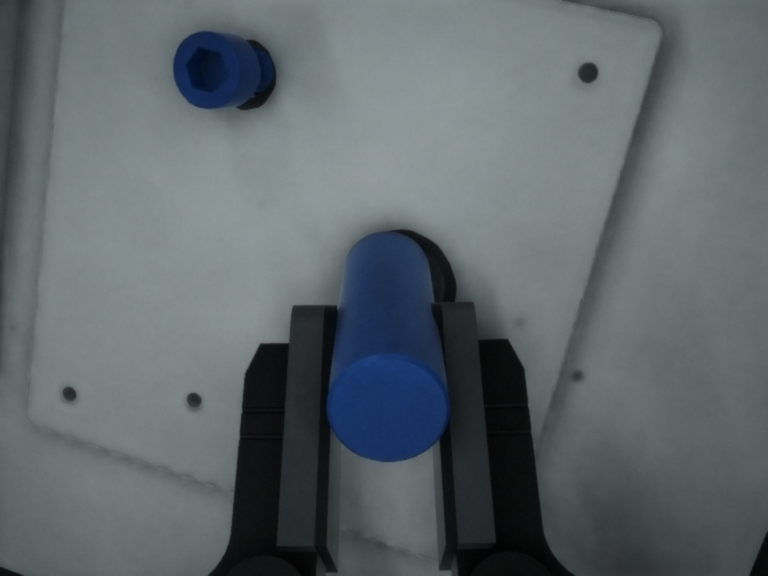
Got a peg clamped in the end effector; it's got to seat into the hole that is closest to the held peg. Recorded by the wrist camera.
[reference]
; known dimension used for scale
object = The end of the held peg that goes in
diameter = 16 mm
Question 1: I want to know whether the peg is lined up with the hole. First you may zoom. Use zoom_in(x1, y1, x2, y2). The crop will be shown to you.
zoom_in(200, 130, 500, 430)
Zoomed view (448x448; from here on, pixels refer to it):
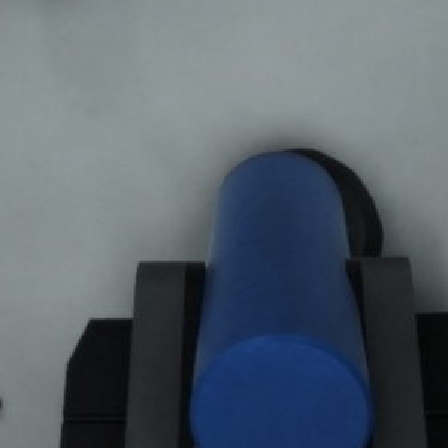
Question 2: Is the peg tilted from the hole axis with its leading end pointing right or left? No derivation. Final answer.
left
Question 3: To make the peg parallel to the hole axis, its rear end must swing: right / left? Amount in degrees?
left, 13°
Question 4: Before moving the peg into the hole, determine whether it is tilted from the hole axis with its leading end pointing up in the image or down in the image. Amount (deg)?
up, 8°
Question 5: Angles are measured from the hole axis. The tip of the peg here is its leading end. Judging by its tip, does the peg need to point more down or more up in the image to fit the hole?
down
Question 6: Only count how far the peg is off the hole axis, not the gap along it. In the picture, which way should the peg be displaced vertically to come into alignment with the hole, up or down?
Down
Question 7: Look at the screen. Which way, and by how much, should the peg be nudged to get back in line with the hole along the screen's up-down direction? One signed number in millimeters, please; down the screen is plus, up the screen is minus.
+3.5 mm
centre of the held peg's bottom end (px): (278, 211)
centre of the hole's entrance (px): (298, 231)
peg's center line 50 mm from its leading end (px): (278, 418)
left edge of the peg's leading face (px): (214, 213)
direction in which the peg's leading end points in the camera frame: [0.00, -0.38, 0.93]
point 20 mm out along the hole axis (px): (259, 272)
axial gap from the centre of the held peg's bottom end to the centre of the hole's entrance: 4.2 mm
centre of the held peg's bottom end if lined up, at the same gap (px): (290, 239)
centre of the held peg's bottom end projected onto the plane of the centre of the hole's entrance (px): (286, 204)
